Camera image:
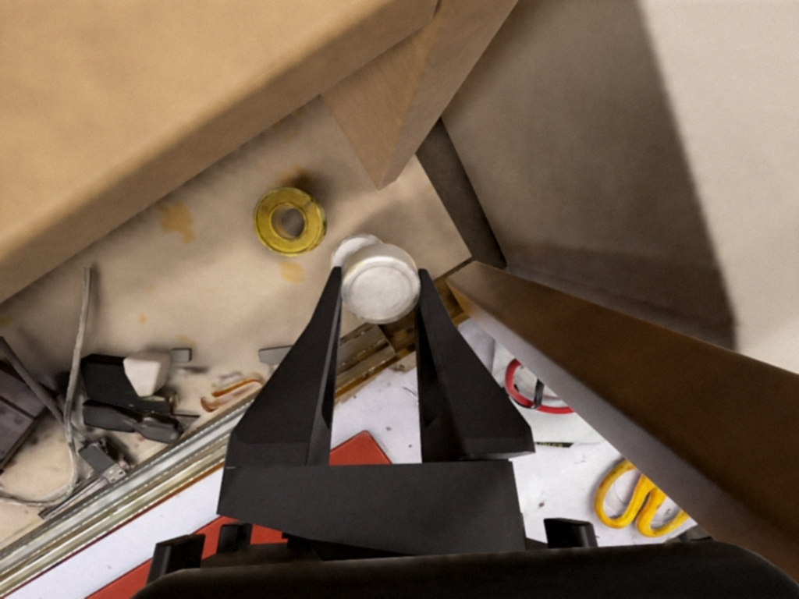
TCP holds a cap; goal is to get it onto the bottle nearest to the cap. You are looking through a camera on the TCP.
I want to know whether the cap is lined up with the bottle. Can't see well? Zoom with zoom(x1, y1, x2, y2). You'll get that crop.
zoom(280, 170, 440, 330)
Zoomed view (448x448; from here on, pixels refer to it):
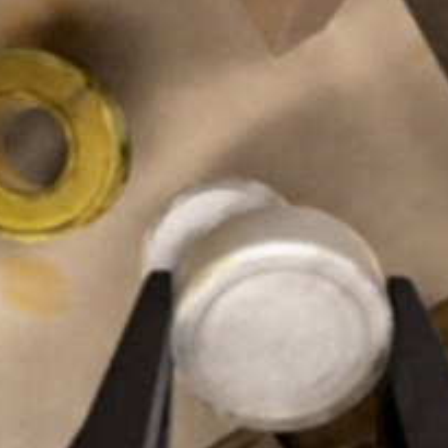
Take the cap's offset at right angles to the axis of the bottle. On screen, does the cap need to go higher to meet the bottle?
Yes
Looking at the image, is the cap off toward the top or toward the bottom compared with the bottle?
It's off toward the bottom of the image.
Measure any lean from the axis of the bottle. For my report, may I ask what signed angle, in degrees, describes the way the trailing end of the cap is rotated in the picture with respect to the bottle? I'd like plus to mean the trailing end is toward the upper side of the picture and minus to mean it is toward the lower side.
-23°
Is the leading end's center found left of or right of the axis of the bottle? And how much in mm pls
Right, 8.2 mm
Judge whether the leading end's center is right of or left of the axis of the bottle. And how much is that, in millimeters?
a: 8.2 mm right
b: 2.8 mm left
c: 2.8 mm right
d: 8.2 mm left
a
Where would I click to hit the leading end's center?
(279, 300)
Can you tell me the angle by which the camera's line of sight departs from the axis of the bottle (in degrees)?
7 deg
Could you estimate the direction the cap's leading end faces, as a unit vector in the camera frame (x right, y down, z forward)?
[-0.07, -0.58, 0.81]
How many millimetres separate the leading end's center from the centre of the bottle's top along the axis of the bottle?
Hard to tell when looking along the axis: probably 2 to 19 mm. A look from the side would settle it.
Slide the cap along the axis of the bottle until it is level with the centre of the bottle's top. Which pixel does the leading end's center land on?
(277, 292)
